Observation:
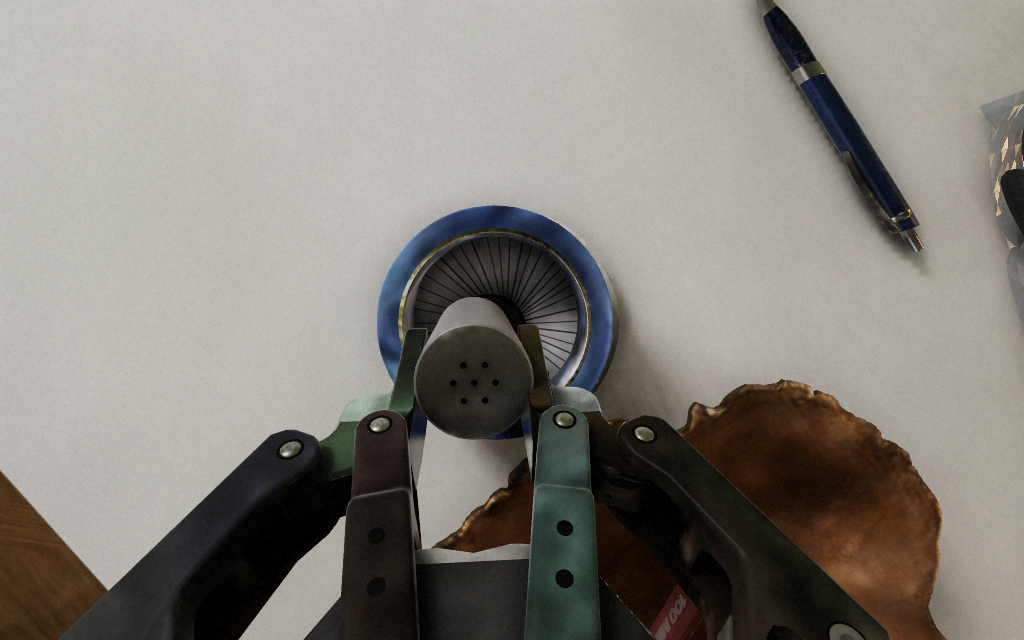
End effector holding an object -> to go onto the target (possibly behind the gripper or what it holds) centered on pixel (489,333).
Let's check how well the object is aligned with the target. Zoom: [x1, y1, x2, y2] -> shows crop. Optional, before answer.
[350, 230, 530, 410]
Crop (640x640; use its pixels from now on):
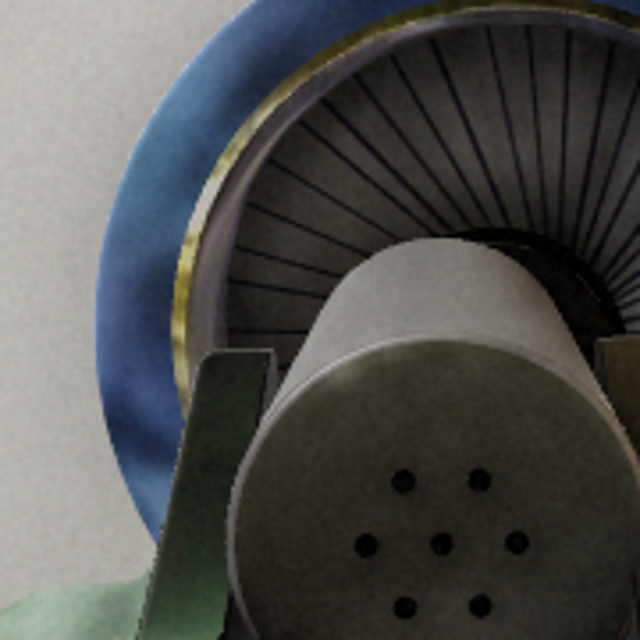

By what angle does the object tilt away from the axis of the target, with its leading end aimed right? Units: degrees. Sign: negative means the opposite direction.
-3

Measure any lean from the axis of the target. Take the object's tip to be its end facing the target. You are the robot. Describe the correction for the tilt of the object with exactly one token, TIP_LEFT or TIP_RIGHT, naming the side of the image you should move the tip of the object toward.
TIP_RIGHT

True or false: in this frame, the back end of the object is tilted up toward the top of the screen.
False

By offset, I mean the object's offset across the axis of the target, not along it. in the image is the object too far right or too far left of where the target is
too far left

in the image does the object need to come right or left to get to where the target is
right

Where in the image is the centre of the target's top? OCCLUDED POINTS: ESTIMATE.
[495, 366]

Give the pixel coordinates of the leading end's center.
[440, 368]

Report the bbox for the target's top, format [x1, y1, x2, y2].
[374, 246, 615, 484]

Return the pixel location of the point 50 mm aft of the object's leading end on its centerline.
[441, 459]

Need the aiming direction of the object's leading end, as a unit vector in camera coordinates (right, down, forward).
[-0.08, -0.14, 0.99]

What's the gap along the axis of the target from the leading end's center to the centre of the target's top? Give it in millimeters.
Hard to tell when looking along the axis: probably 0 to 6 mm. A side view would help.

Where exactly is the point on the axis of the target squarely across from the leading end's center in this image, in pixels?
[494, 368]

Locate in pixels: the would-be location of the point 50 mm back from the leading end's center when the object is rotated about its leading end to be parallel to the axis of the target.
[411, 440]

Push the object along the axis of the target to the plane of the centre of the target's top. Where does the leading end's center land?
[441, 365]
